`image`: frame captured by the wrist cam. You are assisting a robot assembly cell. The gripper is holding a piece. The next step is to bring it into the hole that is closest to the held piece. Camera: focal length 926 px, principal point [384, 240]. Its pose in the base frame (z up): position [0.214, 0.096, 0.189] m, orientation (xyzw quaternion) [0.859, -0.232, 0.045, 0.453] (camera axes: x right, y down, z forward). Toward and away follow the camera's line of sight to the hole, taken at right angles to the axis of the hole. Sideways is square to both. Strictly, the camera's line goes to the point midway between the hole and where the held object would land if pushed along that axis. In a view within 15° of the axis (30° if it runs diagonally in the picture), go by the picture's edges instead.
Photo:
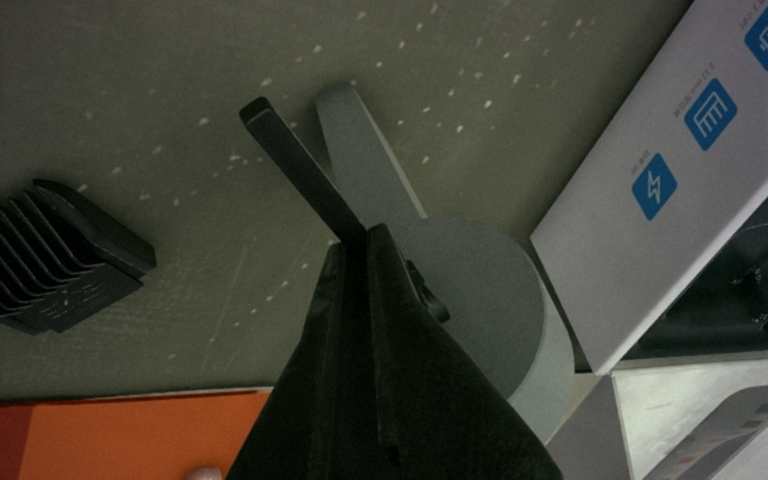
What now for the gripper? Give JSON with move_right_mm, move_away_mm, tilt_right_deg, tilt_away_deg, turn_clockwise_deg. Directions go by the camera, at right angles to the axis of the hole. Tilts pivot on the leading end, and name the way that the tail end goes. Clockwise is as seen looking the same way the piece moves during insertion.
{"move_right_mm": -0.3, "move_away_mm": 0.0, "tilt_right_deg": 0, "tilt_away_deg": 0, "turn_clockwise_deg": 10}
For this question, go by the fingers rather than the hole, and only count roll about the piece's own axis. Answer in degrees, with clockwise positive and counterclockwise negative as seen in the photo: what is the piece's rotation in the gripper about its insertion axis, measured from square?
-17°
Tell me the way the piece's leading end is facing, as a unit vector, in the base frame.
[0.00, -1.00, 0.00]
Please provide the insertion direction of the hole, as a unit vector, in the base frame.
[0.00, -1.00, 0.00]
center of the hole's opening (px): [422, 323]
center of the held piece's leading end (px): [419, 317]
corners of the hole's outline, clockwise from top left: [395, 327], [444, 303], [451, 318], [400, 343]
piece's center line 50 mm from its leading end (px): [330, 205]
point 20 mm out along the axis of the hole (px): [392, 284]
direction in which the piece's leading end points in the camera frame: [0.36, 0.48, 0.80]
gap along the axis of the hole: 3 mm
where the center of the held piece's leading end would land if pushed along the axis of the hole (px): [423, 322]
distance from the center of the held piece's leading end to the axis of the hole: 0 mm
